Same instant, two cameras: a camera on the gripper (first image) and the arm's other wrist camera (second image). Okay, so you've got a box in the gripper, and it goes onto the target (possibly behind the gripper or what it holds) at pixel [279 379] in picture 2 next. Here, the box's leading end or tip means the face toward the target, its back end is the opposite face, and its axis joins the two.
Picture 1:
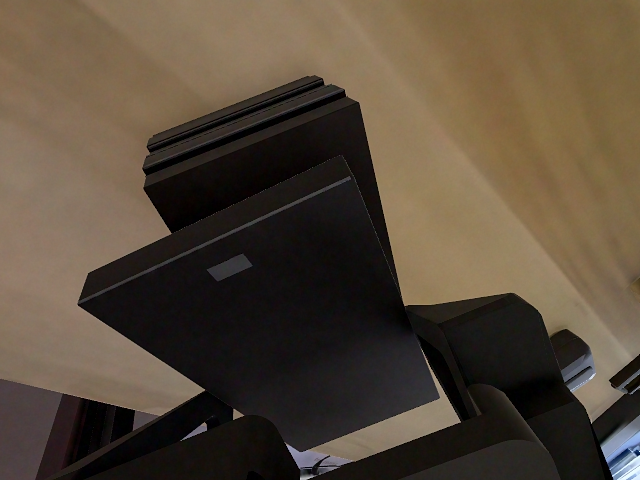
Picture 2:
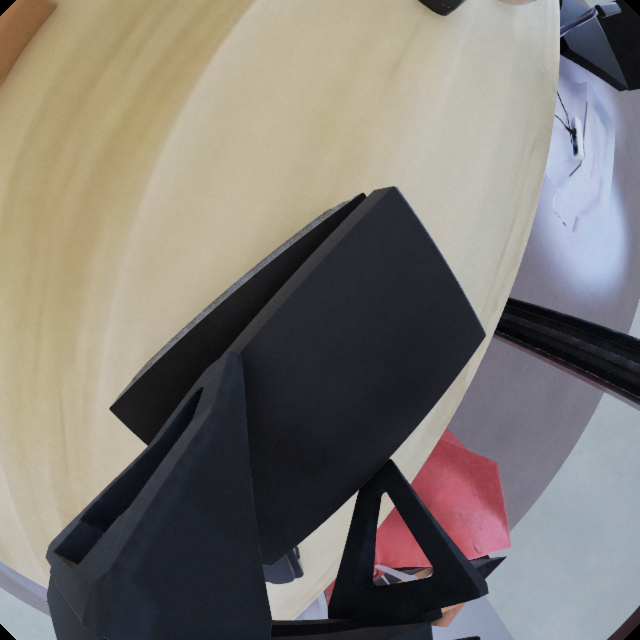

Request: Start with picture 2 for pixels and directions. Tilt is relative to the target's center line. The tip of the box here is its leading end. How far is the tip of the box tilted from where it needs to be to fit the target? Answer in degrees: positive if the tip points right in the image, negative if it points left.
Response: -11°
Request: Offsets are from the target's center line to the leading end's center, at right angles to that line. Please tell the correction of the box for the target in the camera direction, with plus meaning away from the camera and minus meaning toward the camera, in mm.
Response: -8.0 mm
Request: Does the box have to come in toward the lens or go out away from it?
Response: in
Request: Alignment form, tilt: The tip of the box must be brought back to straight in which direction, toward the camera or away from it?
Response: The tip must be brought back 3° away from the camera.
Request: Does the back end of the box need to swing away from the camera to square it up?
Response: No
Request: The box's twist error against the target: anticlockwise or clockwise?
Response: The twist error is anticlockwise.
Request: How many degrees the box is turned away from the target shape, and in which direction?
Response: 8° counterclockwise
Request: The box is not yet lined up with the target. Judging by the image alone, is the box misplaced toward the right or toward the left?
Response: Toward the right
